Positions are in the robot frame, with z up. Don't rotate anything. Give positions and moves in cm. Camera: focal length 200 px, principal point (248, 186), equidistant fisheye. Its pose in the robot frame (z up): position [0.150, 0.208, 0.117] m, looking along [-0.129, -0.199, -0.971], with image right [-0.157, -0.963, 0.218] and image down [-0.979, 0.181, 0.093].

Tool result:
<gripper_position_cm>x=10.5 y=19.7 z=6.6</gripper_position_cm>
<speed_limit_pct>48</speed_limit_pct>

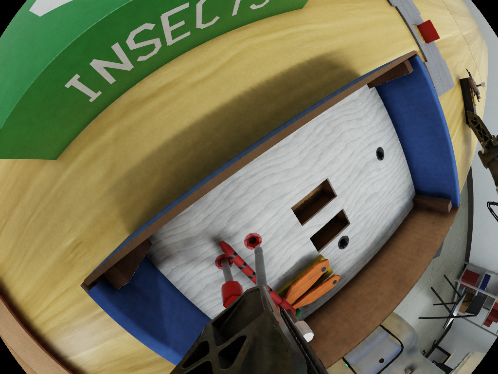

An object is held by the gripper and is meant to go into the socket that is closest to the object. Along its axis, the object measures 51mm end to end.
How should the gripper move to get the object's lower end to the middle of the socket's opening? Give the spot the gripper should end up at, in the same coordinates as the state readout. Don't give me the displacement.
x=10.3 y=19.7 z=5.3
